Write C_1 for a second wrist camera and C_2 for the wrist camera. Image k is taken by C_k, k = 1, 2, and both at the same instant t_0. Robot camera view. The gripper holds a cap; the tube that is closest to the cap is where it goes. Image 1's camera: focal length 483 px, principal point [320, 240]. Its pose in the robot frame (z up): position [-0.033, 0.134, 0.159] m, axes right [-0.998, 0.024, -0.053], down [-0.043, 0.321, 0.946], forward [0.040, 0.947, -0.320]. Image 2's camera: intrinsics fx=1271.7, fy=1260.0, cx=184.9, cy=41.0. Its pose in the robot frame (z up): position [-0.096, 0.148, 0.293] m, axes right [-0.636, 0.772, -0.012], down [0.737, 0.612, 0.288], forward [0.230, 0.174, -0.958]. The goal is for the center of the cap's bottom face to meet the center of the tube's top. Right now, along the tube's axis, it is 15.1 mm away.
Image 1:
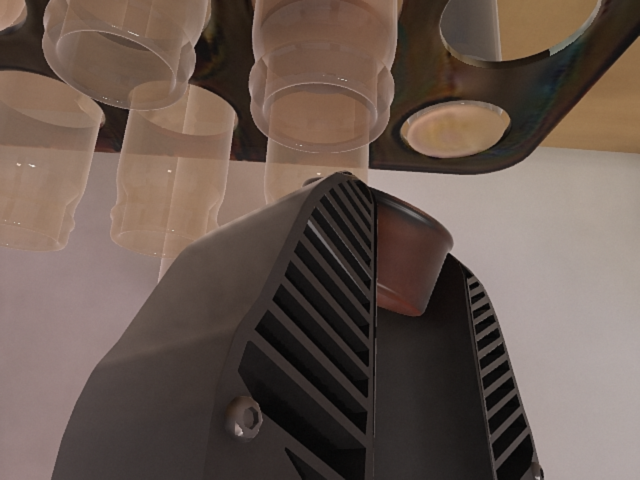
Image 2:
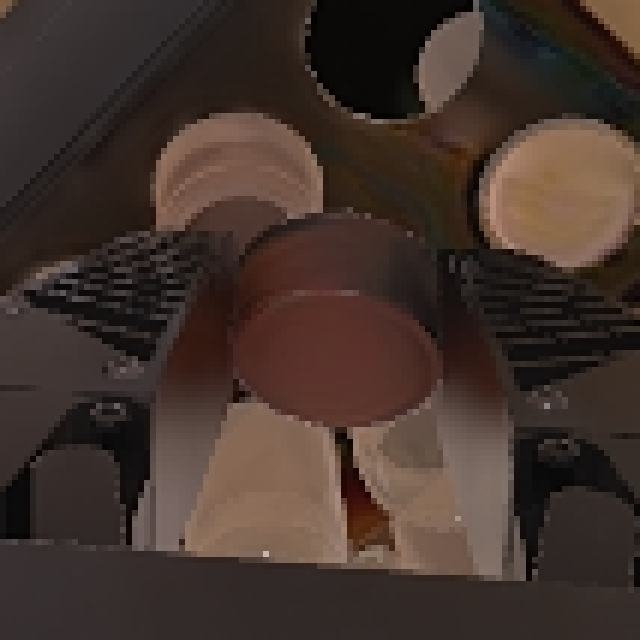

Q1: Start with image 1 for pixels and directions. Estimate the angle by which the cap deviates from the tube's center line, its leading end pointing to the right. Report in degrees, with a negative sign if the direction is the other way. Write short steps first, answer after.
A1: Leading end at [376, 215]
10 mm back along its center line: [356, 262]
If it were straight, that would be at [375, 265]
The difference has a component of 18.8 px to the left
At about 5.35 px/mm, that's 18.8 / 5.35 = 3.5 mm
Its rear end leans asin(3.5 / 10) = 20° that way, so its leading end points to the right
=> 20
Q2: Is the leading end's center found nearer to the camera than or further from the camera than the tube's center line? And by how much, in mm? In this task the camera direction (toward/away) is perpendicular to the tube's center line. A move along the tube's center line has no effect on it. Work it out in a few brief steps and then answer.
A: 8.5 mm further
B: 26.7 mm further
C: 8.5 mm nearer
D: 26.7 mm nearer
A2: Image 1: leading end at [376, 215], tube at [319, 121]
Image 2: leading end at [339, 284], tube at [242, 260]
Let g be the gap along the axis, d the offset away from image 1's camera, and s the offset to the right in image 1
s ≈ 11.5 mm
In image 1 it looks 16.8 mm out along the axis: 0.84 g + 0.53 d - 0.04 s = 16.8
In image 2 it looks 14.0 mm across the axis (right is positive): 0.73 d + 0.68 s = 14.0
Solving: g = 15.2 mm, d = 8.5 mm
=> A
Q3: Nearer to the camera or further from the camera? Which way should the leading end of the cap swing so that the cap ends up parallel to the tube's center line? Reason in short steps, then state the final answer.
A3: If it were straight, the cap would be seen about 68° from end-on
It's seen about 75° from end-on
Its rear end leans 75 - 68 = 7° further from the camera, so its leading end points nearer to the camera
=> Further
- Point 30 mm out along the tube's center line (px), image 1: [310, 276]
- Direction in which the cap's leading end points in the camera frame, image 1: [0.40, -0.90, 0.17]
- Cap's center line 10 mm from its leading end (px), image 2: [336, 337]
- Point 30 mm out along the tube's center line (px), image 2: [249, 359]
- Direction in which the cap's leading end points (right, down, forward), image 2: [0.14, -0.60, 0.79]
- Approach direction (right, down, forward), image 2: [0.01, -0.29, 0.96]
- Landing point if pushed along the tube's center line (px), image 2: [329, 240]
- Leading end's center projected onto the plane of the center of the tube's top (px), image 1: [377, 145]
